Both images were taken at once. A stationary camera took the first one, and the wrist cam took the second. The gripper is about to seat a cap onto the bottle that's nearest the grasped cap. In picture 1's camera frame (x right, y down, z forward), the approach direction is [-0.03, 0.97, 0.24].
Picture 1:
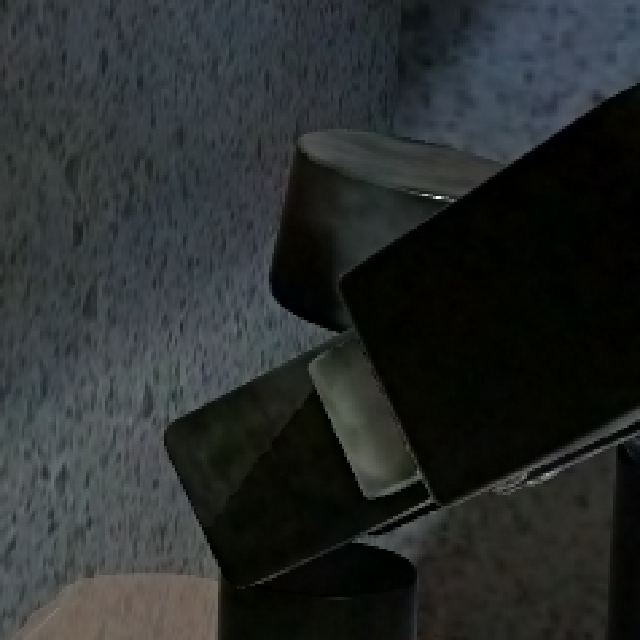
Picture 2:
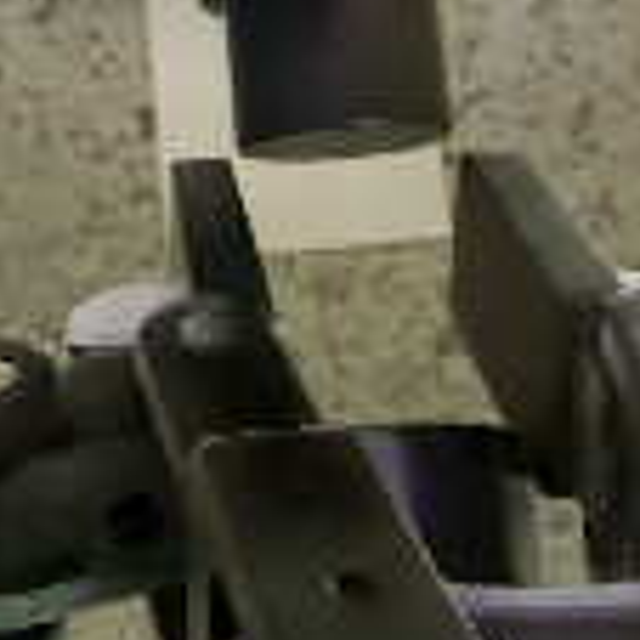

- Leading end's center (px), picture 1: [388, 316]
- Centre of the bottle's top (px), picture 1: [319, 565]
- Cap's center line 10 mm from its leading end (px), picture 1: [405, 236]
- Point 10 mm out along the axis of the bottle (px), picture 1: [322, 487]
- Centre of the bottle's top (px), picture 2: [344, 145]
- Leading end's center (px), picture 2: [378, 442]
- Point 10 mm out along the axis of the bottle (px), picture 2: [354, 233]
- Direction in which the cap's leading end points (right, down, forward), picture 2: [-0.02, -0.92, 0.39]
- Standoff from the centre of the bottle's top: 32 mm
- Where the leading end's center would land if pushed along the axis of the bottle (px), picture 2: [344, 134]
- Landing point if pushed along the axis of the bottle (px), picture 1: [375, 573]
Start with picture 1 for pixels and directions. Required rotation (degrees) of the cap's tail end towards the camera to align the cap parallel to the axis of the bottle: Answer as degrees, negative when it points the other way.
-2
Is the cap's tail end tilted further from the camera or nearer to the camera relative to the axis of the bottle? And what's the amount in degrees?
Nearer, 2°
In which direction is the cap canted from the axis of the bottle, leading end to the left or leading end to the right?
Left
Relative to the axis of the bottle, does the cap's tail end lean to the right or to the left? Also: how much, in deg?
Right, 9°
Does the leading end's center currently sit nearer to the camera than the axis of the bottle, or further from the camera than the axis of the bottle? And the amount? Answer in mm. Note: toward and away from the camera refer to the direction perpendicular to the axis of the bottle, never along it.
Nearer, 2 mm
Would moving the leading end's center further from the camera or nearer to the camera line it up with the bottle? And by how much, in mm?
Further, 2 mm
